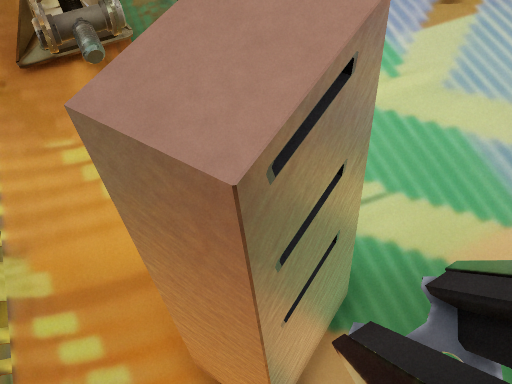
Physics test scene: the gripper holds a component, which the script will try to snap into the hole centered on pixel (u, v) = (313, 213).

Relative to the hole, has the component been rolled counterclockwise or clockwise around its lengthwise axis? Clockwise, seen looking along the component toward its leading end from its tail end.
counterclockwise
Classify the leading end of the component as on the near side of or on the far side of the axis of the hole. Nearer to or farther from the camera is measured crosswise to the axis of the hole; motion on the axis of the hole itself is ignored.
far side
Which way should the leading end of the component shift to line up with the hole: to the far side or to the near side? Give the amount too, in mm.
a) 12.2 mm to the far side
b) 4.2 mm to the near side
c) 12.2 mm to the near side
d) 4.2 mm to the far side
c
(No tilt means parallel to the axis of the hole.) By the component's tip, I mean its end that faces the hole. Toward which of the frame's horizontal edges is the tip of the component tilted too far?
Toward the top edge
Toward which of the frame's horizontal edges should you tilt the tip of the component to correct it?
Toward the bottom edge
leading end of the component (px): (388, 299)
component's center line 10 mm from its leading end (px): (410, 330)
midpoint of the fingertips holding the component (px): (419, 336)
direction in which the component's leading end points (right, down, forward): [-0.52, -0.78, 0.34]
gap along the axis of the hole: 27.2 mm
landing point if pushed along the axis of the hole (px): (304, 256)
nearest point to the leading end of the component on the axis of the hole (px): (405, 256)
